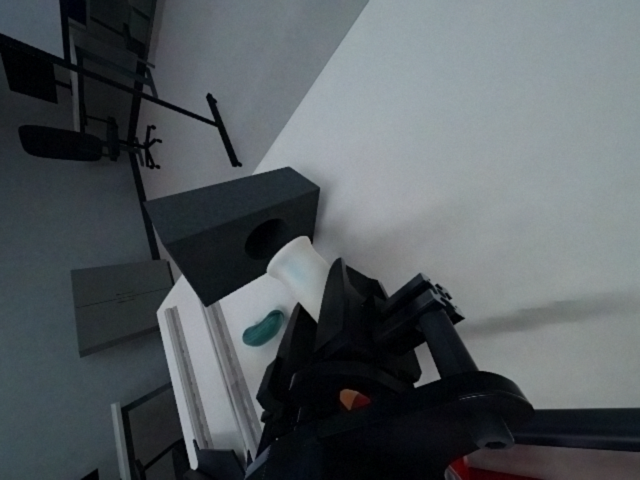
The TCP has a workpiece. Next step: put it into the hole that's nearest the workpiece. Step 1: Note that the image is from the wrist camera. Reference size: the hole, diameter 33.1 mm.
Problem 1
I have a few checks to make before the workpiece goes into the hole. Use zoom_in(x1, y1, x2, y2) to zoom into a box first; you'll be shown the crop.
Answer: zoom_in(170, 160, 310, 300)
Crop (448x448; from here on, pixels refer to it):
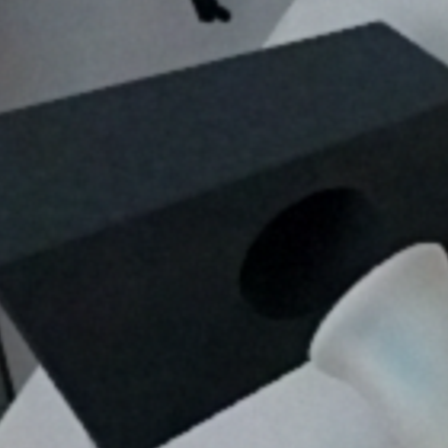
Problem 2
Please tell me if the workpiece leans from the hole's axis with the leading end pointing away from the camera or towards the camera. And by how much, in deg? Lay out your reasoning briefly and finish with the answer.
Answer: If it were straight, the workpiece would be seen about 59° from end-on
It's seen about 72° from end-on
Its tail end leans 72 - 59 = 13° away from the camera, so its leading end points towards the camera
Answer: Towards, 13°
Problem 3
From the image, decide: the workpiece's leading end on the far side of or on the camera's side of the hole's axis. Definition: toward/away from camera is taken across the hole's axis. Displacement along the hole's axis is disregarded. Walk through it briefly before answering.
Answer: Leading end at [377, 303], hole at [317, 256]
Gap along the axis ≈ 23.5 mm
Pushed straight in, it lands at [305, 227]
Its miss has a component of 29.2 px towards the camera
Scale that way ≈ 3.27 px/mm
Offset = 29.2 / 3.27 = 8.9 mm
Answer: Camera's side
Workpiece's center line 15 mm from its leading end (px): [435, 365]
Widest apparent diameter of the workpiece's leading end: 174 px
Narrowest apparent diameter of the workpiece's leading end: 54 px
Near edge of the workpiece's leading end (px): [357, 280]
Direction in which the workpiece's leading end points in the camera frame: [-0.69, -0.68, 0.25]
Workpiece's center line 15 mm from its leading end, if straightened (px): [431, 360]
